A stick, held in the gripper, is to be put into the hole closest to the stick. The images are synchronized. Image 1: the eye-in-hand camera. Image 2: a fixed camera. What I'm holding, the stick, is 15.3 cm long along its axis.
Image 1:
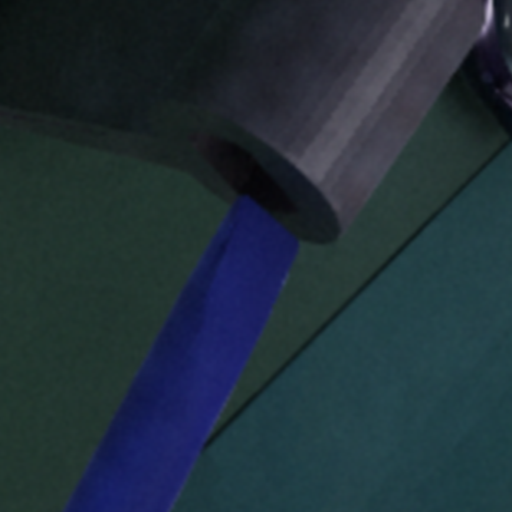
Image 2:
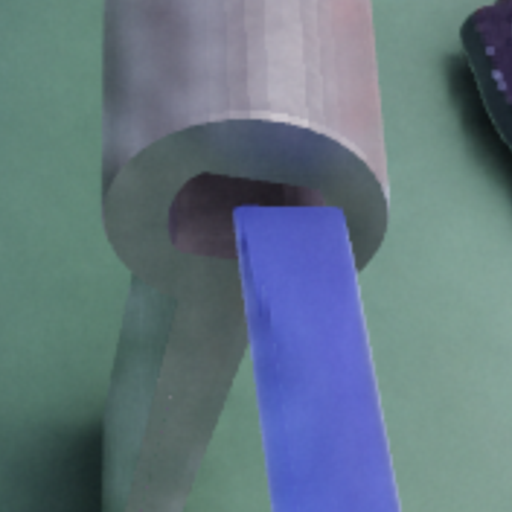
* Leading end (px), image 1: (270, 217)
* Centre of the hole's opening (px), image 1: (242, 173)
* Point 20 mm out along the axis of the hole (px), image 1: (124, 341)
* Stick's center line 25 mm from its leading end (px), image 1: (149, 448)
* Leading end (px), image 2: (287, 209)
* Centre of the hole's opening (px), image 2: (247, 221)
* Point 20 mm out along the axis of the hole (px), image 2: (256, 430)
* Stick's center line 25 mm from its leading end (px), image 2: (327, 452)
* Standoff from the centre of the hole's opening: 2.9 mm
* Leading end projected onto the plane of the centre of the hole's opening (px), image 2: (286, 181)
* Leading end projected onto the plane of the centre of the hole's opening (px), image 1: (287, 193)

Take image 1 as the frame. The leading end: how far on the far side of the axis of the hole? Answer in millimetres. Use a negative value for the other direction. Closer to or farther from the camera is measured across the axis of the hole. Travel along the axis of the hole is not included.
-2.8

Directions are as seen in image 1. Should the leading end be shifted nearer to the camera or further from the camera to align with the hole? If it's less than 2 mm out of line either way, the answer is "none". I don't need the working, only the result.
Further

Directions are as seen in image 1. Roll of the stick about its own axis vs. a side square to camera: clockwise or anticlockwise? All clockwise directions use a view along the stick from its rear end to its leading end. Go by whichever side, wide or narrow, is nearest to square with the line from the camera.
Clockwise

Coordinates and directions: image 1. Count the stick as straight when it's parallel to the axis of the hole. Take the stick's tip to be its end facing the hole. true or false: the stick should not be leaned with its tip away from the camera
true

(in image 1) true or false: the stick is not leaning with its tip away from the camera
false

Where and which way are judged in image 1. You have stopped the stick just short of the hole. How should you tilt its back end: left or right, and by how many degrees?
Left, 6°

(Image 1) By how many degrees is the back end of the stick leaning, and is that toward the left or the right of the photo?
6°, toward the right.
